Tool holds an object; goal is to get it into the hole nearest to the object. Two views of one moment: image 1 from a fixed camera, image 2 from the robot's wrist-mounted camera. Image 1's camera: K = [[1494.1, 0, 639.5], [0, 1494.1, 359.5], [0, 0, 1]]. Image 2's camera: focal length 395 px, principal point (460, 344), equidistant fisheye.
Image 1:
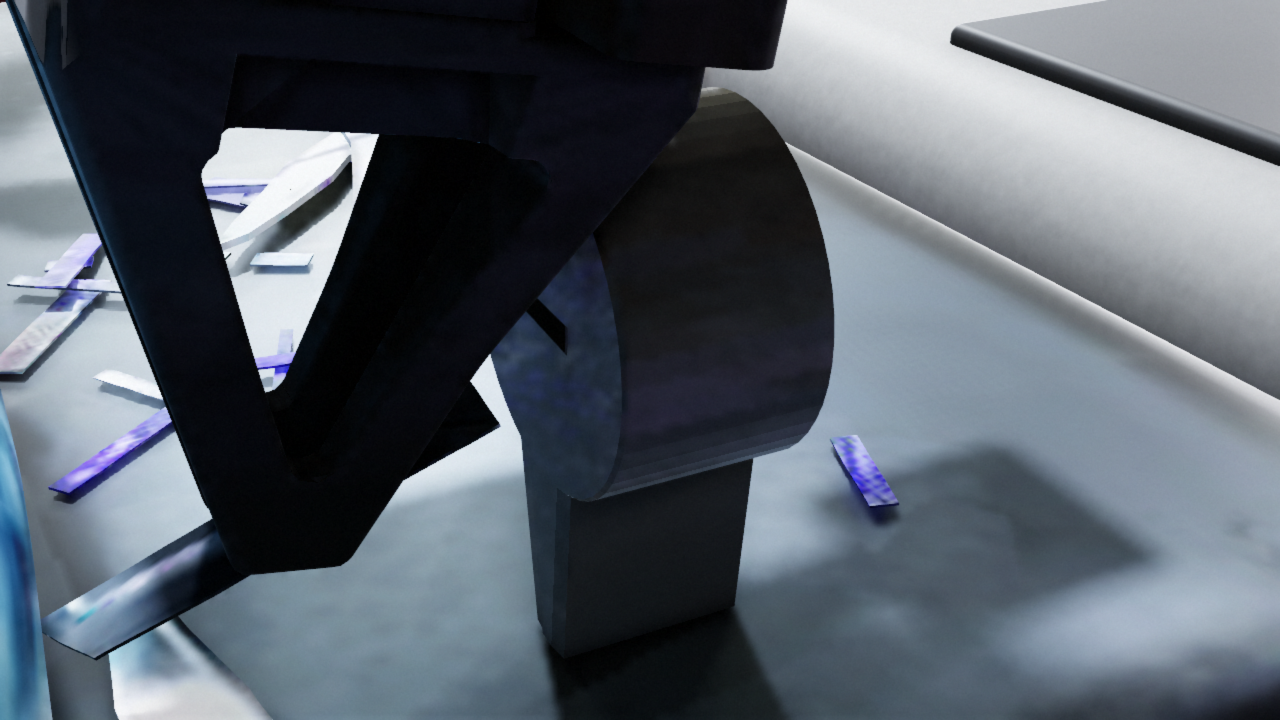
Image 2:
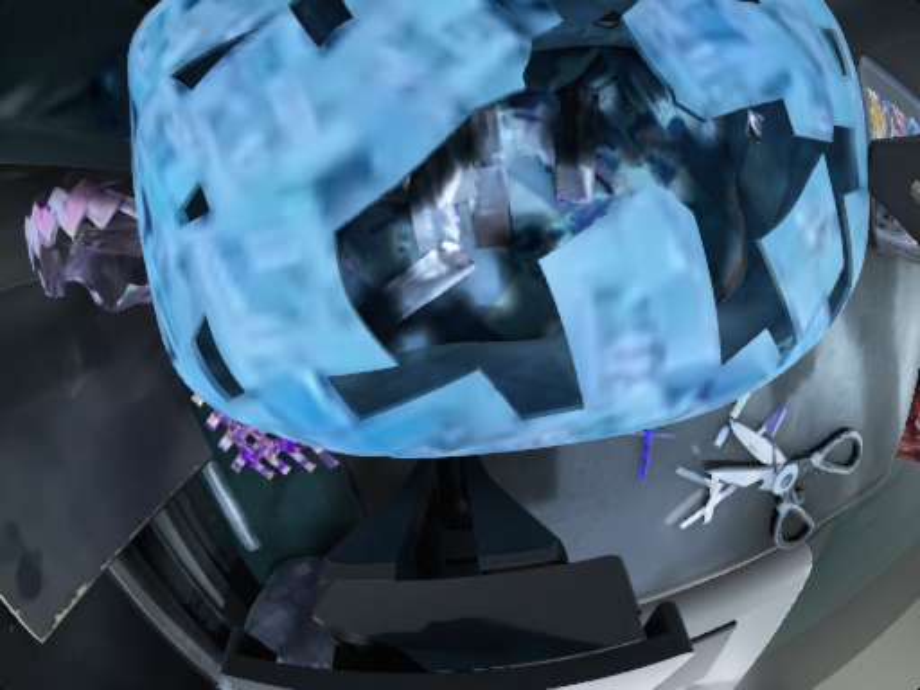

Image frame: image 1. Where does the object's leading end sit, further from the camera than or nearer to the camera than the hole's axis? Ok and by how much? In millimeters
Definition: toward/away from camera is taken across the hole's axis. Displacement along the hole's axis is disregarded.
Further, 4.4 mm
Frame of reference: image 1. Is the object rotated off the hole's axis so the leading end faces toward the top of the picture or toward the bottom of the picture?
Up
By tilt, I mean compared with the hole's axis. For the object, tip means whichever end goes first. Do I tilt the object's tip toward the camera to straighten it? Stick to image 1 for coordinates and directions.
No.
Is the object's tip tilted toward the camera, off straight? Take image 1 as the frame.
Yes.
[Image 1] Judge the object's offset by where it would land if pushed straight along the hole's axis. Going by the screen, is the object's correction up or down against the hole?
The correction is up on the screen.
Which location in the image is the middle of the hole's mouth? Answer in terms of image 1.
(539, 313)
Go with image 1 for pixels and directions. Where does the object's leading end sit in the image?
(482, 397)
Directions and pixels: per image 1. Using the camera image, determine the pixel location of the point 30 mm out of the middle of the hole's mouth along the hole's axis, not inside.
(314, 359)
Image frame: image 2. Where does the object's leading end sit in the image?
(460, 530)
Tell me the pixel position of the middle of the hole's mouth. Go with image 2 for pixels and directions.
(464, 561)
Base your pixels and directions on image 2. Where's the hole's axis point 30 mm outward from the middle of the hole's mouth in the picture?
(455, 507)
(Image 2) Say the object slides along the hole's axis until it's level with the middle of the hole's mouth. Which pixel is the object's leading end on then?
(462, 544)
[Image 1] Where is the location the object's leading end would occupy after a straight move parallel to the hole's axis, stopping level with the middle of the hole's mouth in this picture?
(543, 383)
